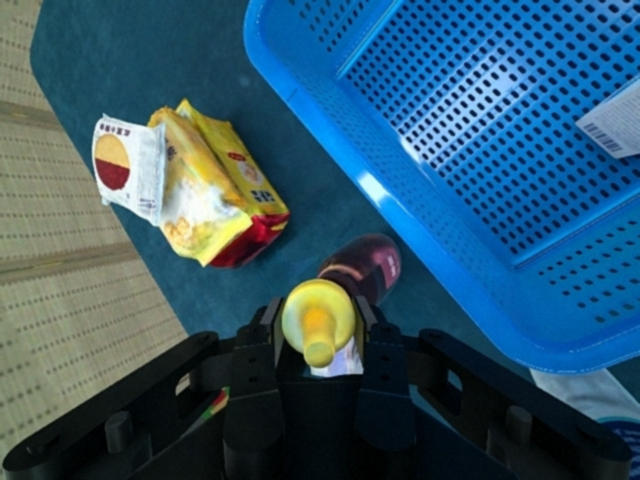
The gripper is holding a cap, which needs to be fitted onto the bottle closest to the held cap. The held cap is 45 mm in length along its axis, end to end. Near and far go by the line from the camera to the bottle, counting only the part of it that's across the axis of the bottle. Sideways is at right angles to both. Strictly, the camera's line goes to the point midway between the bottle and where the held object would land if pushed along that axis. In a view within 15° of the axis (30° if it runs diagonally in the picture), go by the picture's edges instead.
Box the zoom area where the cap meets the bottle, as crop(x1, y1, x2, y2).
crop(230, 220, 400, 390)
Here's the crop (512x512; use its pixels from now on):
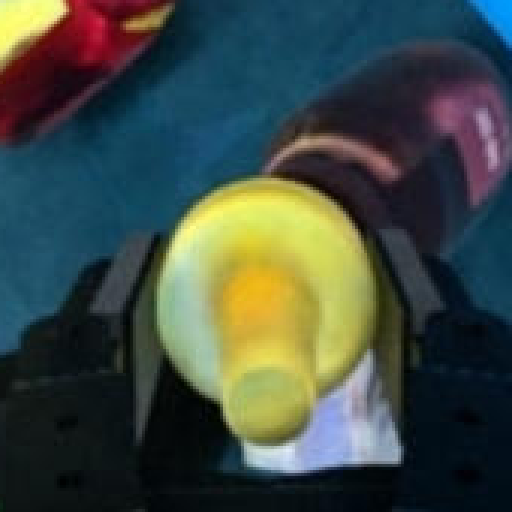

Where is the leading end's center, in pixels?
x=266, y=276

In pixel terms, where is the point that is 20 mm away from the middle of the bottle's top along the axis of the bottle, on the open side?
x=262, y=281

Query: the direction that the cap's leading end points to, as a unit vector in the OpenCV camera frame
[-0.01, -0.14, 0.99]

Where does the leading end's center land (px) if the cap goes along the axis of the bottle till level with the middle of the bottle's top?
x=301, y=245

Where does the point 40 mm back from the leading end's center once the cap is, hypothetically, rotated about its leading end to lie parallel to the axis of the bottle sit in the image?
x=153, y=379

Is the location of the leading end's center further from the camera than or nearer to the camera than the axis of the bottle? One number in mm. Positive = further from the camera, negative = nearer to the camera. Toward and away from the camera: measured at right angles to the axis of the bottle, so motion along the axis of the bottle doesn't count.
0

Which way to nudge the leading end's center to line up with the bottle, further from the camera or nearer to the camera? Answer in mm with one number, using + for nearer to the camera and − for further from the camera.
0

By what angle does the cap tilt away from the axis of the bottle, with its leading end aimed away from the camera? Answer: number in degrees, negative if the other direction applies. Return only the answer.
19

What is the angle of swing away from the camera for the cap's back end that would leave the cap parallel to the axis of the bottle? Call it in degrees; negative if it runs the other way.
19

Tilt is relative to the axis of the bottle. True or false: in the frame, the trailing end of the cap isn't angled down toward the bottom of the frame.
False
